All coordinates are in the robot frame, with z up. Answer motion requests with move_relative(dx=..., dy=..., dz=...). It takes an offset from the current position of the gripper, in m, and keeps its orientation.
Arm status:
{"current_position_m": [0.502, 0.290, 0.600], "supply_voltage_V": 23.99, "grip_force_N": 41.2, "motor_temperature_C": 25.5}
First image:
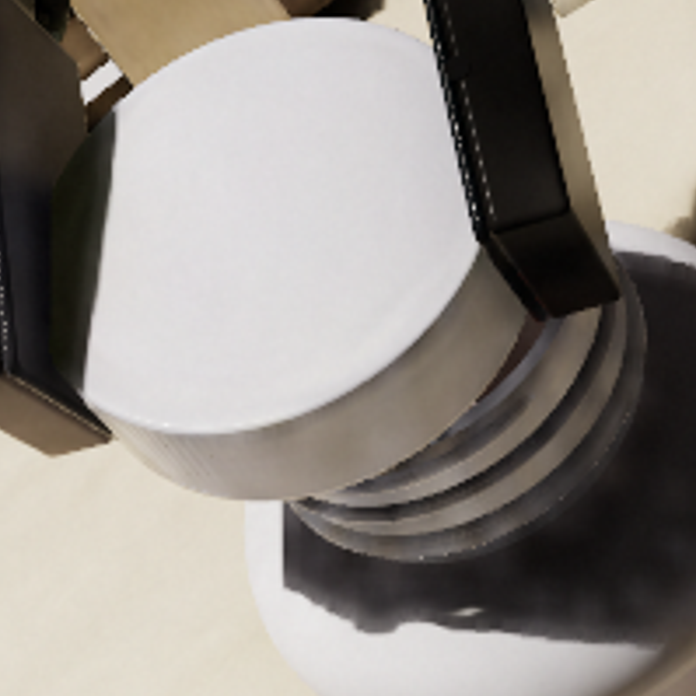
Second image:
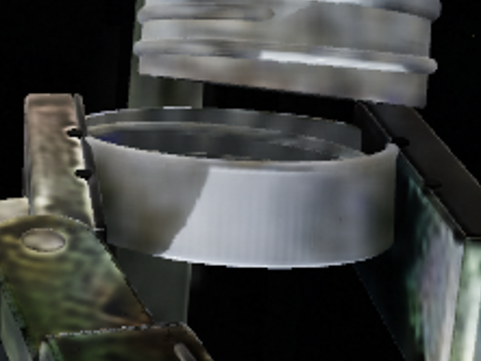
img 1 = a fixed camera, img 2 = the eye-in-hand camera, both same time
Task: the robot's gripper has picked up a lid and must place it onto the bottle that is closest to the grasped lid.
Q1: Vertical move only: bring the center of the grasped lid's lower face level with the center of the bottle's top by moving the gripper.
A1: move_relative(dx=0.000, dy=0.000, dz=-0.006)
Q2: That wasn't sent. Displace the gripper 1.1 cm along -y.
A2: move_relative(dx=0.000, dy=-0.011, dz=0.000)
